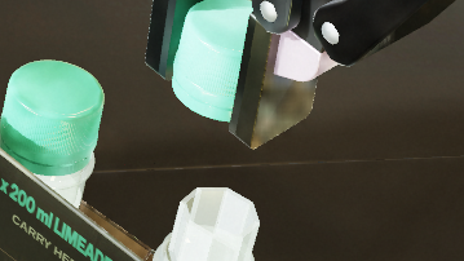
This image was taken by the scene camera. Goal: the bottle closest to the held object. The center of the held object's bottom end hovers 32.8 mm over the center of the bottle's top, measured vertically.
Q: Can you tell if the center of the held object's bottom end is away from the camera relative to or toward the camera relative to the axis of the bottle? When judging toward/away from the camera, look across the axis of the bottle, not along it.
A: away
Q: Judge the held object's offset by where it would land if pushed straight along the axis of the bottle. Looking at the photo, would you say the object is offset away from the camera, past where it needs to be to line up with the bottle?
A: Yes
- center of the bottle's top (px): [220, 212]
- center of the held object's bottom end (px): [222, 90]
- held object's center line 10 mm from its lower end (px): [230, 57]
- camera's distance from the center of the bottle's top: 53.8 cm
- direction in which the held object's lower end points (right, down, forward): [-0.23, 0.77, 0.59]
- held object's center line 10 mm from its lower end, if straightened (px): [230, 57]
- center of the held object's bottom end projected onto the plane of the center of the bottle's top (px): [195, 193]
